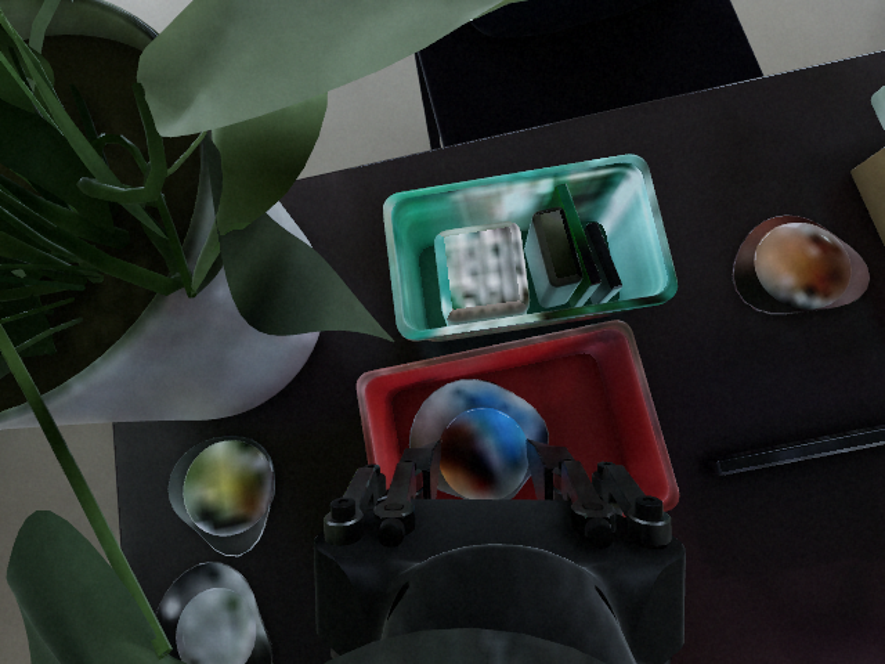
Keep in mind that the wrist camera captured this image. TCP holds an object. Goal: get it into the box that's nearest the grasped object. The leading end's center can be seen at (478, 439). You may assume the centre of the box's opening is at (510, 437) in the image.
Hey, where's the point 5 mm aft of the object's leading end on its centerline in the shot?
(478, 439)
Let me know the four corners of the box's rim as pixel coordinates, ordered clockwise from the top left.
(361, 378), (624, 324), (675, 502), (389, 556)
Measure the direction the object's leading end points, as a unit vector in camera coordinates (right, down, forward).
[0.07, 0.20, 0.98]
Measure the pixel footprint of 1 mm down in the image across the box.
2.0
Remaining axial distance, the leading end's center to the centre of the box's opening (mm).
Hard to tell when looking along the axis: about 0 to 8 mm. A side view would help.
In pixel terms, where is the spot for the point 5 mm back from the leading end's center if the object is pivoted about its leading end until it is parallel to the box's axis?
(478, 439)
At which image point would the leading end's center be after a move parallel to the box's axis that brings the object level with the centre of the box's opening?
(478, 439)
